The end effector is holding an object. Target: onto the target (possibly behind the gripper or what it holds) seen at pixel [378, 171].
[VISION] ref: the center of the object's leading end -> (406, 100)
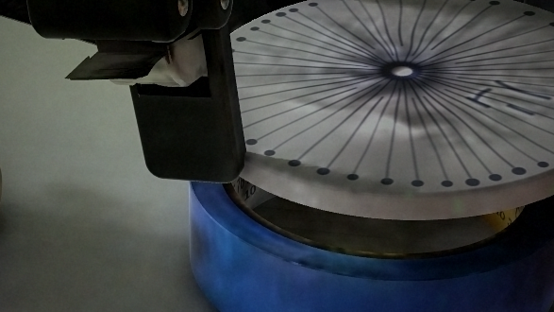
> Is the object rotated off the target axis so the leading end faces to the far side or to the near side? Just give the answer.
Far side
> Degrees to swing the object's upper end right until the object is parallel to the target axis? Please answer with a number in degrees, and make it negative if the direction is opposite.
4
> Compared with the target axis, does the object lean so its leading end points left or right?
Right
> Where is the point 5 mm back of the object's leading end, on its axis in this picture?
(406, 82)
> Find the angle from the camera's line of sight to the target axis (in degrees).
62 deg
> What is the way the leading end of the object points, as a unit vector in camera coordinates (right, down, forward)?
[0.06, 0.85, 0.52]
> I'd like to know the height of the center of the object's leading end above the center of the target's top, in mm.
20 mm
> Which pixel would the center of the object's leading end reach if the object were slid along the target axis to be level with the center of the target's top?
(399, 172)
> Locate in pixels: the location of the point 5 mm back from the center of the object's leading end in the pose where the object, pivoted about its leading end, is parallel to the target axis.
(408, 82)
